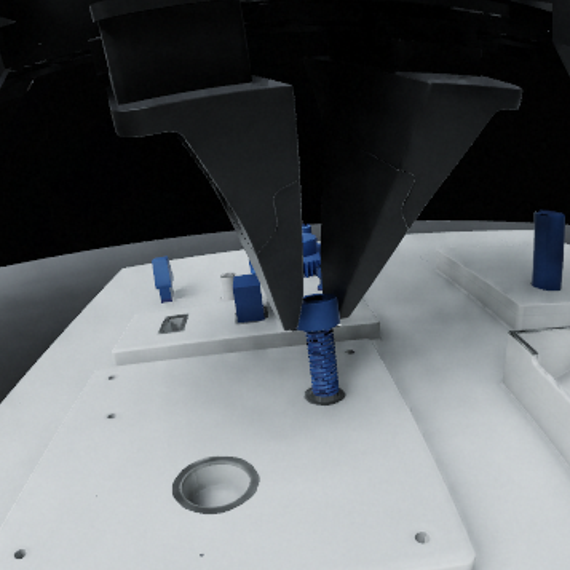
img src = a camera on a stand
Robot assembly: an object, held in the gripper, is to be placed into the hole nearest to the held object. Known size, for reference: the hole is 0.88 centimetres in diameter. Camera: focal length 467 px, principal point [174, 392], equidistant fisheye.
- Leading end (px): [325, 391]
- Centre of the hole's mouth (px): [324, 394]
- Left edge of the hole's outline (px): [310, 395]
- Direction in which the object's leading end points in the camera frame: [0.22, 0.91, 0.34]
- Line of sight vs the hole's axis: 59.6°
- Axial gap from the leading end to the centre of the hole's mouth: 4 mm
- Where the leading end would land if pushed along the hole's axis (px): [326, 402]
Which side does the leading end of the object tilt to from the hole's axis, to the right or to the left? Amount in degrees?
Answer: Right, 3.8°
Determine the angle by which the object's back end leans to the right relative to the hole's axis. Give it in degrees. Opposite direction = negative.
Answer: -3.8
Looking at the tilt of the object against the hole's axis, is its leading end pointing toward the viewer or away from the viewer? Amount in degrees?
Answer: Toward, 6.8°
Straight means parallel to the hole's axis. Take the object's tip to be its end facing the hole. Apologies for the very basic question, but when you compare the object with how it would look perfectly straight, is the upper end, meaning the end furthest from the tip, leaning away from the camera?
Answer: Yes
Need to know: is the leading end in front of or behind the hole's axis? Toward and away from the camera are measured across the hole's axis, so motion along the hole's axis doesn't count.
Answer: In front
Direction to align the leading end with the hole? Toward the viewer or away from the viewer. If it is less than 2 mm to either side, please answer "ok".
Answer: Away
